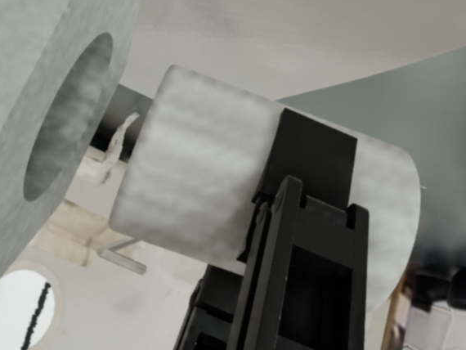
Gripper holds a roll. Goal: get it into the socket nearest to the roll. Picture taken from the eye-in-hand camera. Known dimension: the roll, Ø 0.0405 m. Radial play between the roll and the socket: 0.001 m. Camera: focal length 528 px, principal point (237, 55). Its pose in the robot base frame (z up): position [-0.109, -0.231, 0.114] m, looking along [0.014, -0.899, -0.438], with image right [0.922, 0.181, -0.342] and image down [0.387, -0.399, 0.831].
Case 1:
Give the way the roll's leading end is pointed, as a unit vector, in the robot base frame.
[-1.00, 0.04, 0.06]
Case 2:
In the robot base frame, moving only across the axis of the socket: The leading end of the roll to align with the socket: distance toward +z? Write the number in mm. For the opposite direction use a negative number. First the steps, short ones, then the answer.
Move toward the bottom of the picture ≈ 0.1 mm, along [0.00, -0.23, 0.97]
Move away from the viewer ≈ 0.4 mm, along [0.00, -0.97, -0.23]
z: 0.1 × 0.97 + 0.4 × -0.23 = 0.0 mm
Answer: 0.0
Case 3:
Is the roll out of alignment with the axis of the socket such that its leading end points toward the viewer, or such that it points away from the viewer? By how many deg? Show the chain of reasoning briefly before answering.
Leading end at (139, 142)
50 mm back along its center line: (334, 212)
If it were straight, that would be at (334, 223)
The difference has a component of 3.1 px away from the viewer
At about 1.24 px/mm, that's 3.1 / 1.24 = 2.5 mm
Its tail end leans asin(2.5 / 50) = 3° that way, so its leading end points toward the viewer
Answer: 3 deg toward
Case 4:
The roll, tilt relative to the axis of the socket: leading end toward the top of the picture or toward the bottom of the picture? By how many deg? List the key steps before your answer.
Leading end at (139, 142)
50 mm back along its center line: (334, 212)
If it were straight, that would be at (334, 223)
The difference has a component of 10.1 px toward the top of the picture
At about 4.27 px/mm, that's 10.1 / 4.27 = 2.4 mm
Its tail end leans asin(2.4 / 50) = 3° that way, so its leading end points toward the bottom of the picture
Answer: 3 deg down
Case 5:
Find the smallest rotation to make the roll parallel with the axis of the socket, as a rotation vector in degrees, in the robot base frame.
[0, -3, 2]
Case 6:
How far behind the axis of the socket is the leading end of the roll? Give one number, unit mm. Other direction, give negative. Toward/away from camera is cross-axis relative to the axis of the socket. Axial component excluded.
-0.4
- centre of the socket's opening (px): (72, 115)
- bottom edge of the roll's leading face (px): (106, 227)
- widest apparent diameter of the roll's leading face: 177 px
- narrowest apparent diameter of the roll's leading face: 8 px
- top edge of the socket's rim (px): (111, 34)
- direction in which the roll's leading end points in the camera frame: [-0.93, -0.35, -0.07]
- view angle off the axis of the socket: 77 deg
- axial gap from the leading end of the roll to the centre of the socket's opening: 17.1 mm
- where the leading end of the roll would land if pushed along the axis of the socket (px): (72, 114)
